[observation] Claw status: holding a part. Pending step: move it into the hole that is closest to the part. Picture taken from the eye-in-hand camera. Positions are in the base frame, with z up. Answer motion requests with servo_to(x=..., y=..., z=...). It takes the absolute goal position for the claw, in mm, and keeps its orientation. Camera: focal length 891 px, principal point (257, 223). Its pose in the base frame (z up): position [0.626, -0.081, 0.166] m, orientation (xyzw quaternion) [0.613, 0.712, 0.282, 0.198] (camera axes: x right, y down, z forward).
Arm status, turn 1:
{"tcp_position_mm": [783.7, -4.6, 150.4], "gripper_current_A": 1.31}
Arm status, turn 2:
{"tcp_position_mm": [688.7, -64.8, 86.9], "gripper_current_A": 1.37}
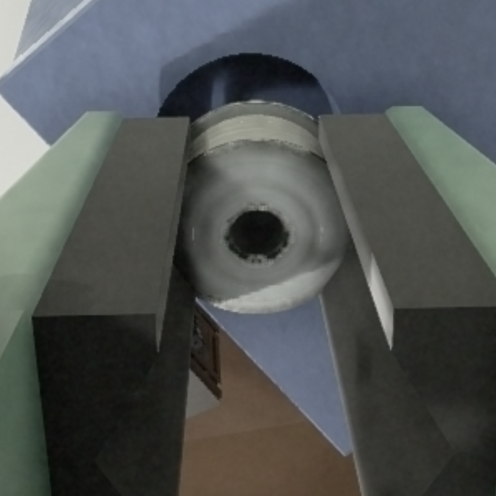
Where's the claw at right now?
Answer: [688.7, -64.8, 86.9]
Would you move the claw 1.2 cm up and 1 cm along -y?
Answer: servo_to(x=688.7, y=-74.8, z=98.9)
